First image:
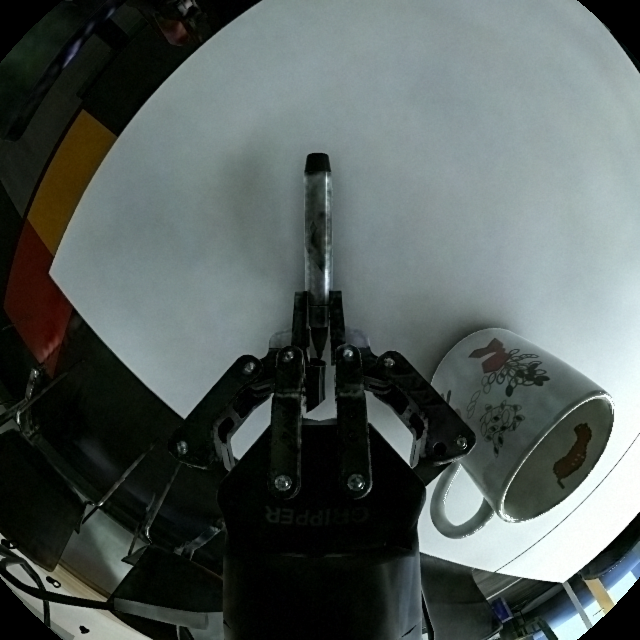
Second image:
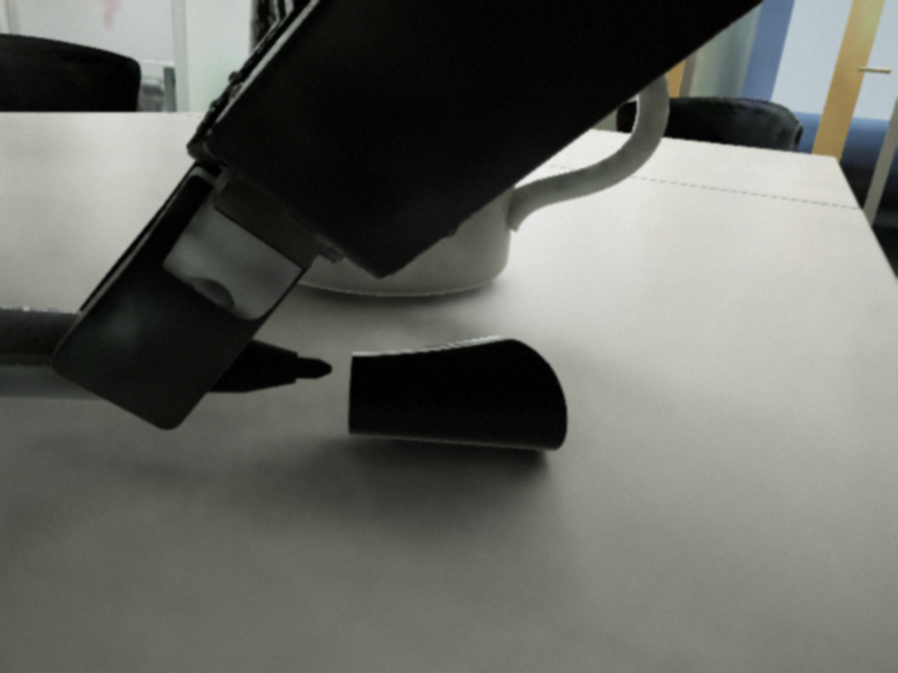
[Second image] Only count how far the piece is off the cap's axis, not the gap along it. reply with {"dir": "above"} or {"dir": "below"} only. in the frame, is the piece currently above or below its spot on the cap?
{"dir": "above"}
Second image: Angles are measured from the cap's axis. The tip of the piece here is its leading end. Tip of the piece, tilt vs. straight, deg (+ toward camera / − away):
-13°
